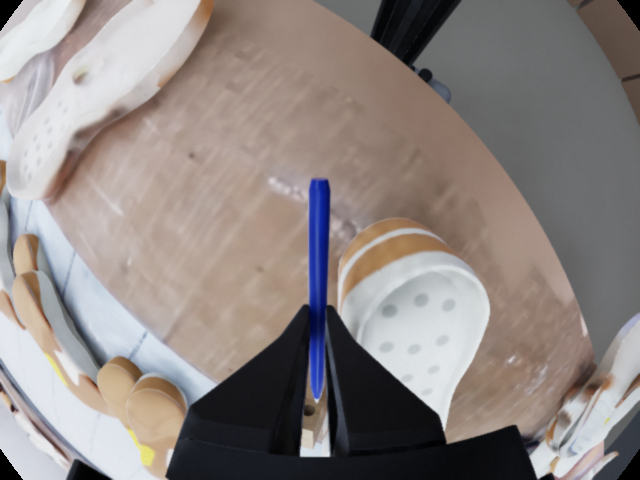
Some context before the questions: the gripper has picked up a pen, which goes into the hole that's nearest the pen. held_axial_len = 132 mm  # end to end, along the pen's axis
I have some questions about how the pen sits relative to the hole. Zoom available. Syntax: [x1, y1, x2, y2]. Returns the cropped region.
[250, 360, 350, 460]
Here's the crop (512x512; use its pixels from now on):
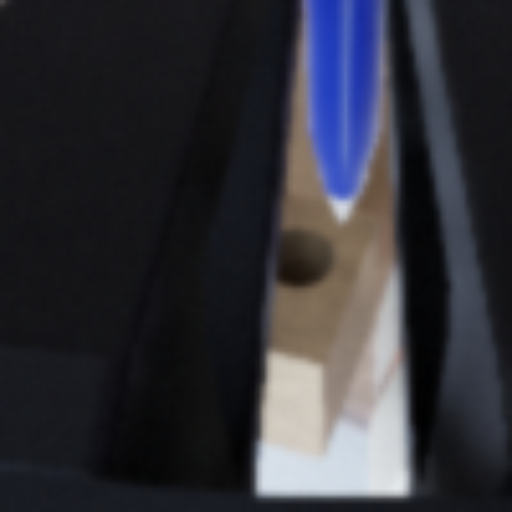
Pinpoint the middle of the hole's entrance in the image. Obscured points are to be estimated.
x=298, y=257
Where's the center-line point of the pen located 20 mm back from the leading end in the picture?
x=344, y=127
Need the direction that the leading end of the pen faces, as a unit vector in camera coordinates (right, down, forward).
[-0.01, 0.92, 0.39]
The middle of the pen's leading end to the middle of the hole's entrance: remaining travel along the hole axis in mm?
23.1 mm
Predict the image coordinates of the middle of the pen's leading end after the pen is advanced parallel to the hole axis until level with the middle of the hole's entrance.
x=341, y=299
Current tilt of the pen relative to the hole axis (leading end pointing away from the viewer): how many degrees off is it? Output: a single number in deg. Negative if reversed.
-1
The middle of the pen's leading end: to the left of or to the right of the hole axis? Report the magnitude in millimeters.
5.7 mm right
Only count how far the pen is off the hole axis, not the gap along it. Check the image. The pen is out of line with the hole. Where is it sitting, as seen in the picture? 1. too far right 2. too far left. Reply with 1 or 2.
1
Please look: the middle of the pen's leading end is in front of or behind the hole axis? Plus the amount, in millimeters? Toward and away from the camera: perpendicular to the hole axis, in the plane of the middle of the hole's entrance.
6.9 mm in front
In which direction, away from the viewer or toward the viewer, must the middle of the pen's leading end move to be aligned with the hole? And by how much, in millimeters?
6.9 mm away
